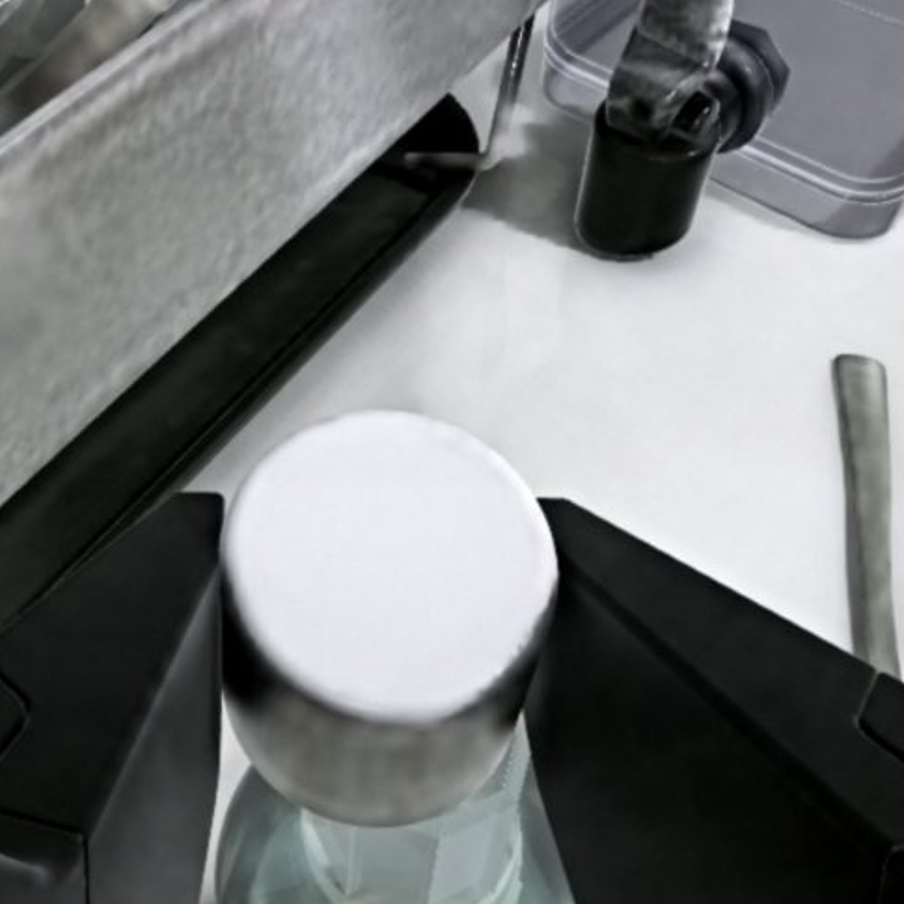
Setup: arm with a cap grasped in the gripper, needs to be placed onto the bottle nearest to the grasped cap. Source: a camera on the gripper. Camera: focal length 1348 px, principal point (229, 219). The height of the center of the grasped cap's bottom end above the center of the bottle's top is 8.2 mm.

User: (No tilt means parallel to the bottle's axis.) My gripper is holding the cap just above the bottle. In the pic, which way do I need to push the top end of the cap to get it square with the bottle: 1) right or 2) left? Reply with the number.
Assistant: 2

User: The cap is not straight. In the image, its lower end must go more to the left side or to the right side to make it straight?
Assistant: right

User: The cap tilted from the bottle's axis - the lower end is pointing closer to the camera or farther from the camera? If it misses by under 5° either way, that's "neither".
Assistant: farther

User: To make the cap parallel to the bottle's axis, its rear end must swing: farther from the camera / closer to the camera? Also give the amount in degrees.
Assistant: 7° farther

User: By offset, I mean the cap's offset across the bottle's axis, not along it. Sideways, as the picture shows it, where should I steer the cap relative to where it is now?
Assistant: Further right

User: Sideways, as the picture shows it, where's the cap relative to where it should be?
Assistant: Too far left
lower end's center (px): (369, 674)
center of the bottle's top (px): (426, 727)
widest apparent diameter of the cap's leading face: 303 px
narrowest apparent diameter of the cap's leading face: 283 px
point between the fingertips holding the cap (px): (342, 561)
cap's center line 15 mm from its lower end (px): (382, 589)
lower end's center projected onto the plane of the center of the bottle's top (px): (364, 725)
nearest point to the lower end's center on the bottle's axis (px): (434, 675)
